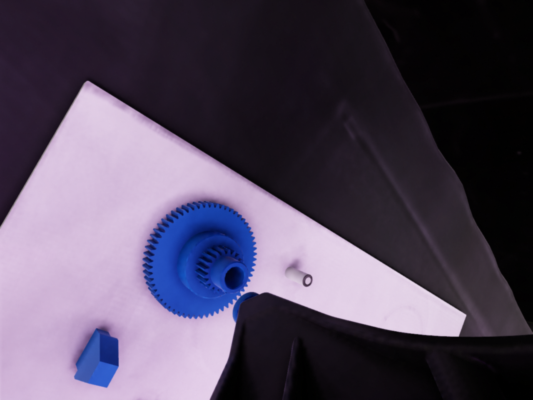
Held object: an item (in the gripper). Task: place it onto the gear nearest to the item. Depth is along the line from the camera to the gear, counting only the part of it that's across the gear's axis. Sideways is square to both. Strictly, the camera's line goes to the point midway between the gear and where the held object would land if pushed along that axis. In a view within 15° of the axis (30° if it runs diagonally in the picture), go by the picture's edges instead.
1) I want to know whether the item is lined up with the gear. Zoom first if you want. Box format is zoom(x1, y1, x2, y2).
zoom(180, 220, 310, 350)
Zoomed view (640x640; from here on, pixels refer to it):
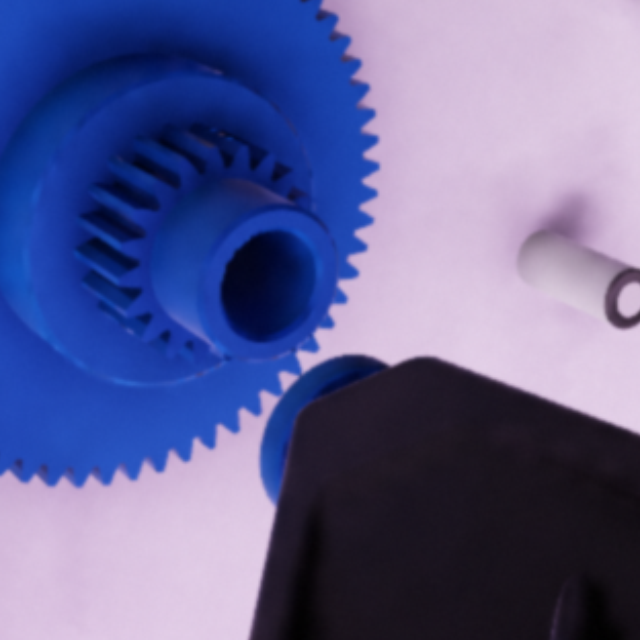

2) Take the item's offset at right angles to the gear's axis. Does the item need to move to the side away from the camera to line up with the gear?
Yes

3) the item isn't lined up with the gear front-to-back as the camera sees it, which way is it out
forward, toward the camera

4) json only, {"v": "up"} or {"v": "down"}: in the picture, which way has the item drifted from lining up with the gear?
{"v": "down"}

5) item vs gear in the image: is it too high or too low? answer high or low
low

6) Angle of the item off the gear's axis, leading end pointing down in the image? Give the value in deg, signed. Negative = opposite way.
-1

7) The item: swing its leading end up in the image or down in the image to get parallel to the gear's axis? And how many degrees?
Down, 1°
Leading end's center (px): (334, 438)
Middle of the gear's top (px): (271, 284)
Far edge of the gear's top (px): (327, 321)
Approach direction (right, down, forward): [-0.55, -0.12, 0.83]
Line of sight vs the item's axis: 39°
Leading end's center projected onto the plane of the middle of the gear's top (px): (204, 349)
